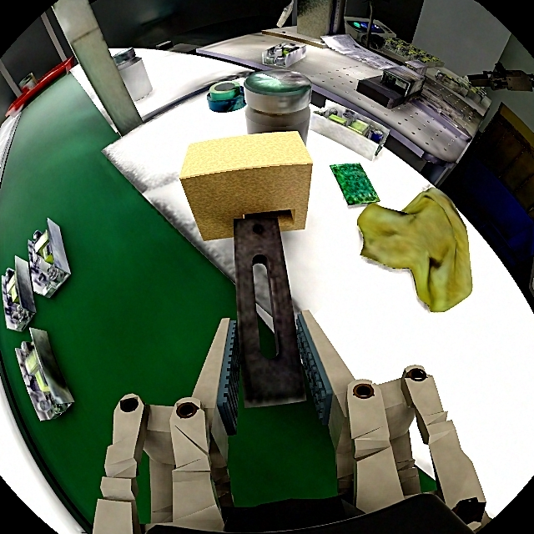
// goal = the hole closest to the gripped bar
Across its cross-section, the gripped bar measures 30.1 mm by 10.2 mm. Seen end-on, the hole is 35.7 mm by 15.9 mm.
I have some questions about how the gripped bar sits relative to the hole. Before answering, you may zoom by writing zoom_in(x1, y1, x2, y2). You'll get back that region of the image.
zoom_in(180, 160, 380, 360)
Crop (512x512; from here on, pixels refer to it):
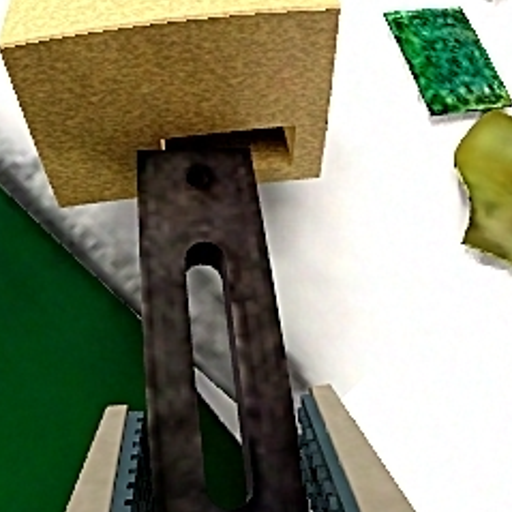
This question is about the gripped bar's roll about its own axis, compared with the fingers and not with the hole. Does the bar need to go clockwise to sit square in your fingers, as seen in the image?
No
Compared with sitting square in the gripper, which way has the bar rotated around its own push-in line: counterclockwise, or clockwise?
It has rotated clockwise, by 6 degrees.
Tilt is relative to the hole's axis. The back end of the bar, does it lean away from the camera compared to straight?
Yes
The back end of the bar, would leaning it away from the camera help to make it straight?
No
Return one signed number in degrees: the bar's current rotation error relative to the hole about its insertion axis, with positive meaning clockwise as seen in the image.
7
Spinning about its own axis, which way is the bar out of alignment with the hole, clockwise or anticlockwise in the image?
It's out clockwise.
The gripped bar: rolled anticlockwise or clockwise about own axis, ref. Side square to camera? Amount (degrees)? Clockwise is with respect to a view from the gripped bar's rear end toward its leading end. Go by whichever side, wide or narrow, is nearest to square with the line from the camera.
Clockwise, 6°
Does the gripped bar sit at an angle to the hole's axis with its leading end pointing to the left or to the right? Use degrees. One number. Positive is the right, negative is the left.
1
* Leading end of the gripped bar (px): (192, 161)
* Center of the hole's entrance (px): (229, 152)
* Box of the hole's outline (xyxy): [160, 125, 295, 179]
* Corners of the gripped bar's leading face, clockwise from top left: (136, 150), (250, 147), (245, 172), (137, 175)
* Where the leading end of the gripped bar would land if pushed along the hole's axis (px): (192, 157)
